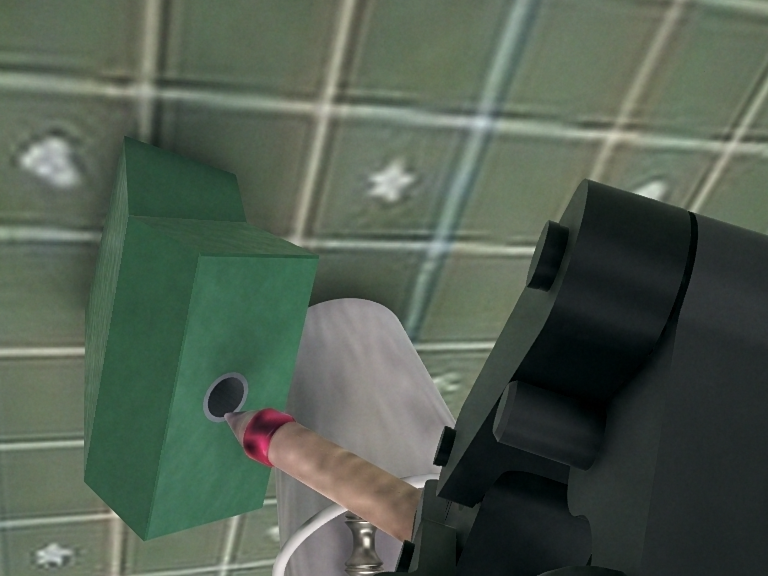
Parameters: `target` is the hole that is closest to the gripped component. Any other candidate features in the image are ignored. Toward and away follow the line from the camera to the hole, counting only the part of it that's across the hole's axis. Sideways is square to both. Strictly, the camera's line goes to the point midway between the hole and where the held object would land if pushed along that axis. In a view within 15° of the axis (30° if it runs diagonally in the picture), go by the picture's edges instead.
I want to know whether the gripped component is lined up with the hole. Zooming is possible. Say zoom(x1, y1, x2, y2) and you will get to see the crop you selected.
zoom(150, 310, 340, 500)
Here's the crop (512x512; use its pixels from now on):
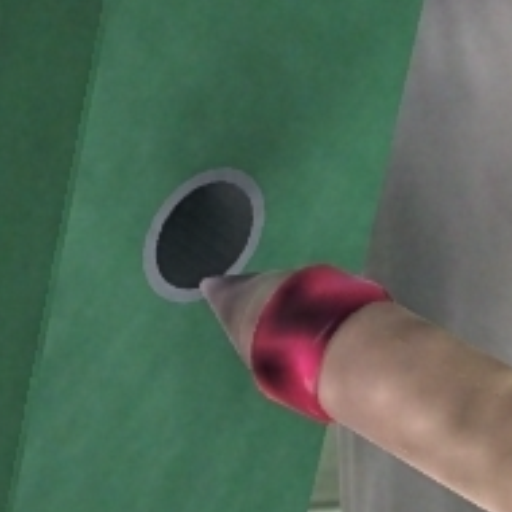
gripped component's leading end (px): (203, 282)
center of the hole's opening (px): (205, 235)
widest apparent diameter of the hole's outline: 121 px
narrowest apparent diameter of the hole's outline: 82 px
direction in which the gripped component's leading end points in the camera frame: [-0.79, -0.29, 0.55]
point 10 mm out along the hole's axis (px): (273, 283)
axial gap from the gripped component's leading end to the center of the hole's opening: 3.0 mm
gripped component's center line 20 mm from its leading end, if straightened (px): (346, 385)
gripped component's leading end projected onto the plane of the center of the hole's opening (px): (183, 268)

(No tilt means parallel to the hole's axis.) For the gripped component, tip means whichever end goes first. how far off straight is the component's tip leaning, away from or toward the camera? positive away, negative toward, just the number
-4.3°

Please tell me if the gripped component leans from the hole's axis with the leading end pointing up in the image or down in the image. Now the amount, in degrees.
5.2° down

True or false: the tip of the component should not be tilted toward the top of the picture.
False
